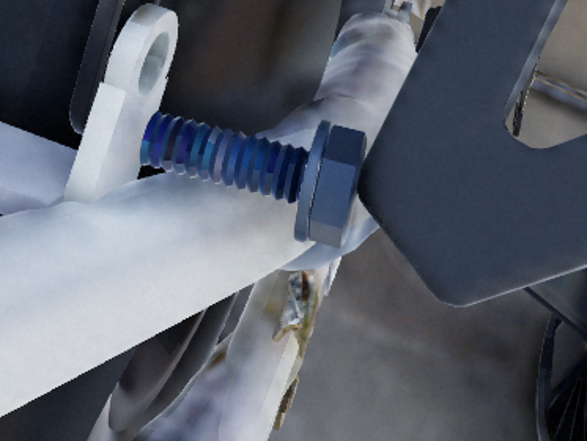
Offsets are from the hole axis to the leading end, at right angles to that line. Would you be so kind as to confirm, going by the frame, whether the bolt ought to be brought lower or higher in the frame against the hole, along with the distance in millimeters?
Higher, 7 mm
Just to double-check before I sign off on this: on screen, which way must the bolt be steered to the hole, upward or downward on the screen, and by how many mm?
Upward, 7 mm
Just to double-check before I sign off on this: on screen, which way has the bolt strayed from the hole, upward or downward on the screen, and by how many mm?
Downward, 7 mm
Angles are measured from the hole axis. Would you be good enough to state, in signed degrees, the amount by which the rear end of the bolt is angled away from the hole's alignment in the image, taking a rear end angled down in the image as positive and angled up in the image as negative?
-4°
